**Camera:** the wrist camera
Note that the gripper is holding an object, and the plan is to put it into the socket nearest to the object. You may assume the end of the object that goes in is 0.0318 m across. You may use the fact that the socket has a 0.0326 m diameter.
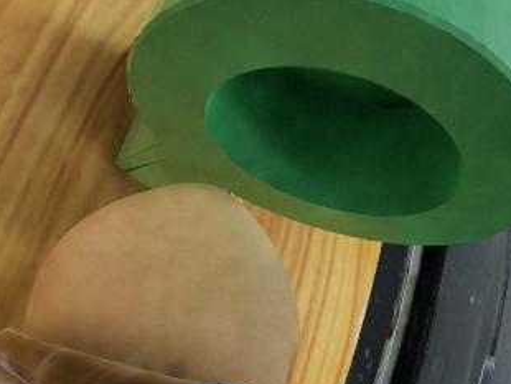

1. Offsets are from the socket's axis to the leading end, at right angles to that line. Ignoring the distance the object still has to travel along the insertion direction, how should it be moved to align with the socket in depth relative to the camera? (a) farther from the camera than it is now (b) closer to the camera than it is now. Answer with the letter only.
b
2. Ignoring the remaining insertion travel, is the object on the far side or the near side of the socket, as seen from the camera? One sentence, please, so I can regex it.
It is on the far side.
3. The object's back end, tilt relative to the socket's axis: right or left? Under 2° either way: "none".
none
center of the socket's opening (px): (331, 155)
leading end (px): (215, 189)
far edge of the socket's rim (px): (306, 201)
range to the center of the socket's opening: 6.1 cm
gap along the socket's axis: 7.8 mm
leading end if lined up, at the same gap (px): (316, 212)
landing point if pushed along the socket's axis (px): (233, 137)
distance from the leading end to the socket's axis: 12.9 mm
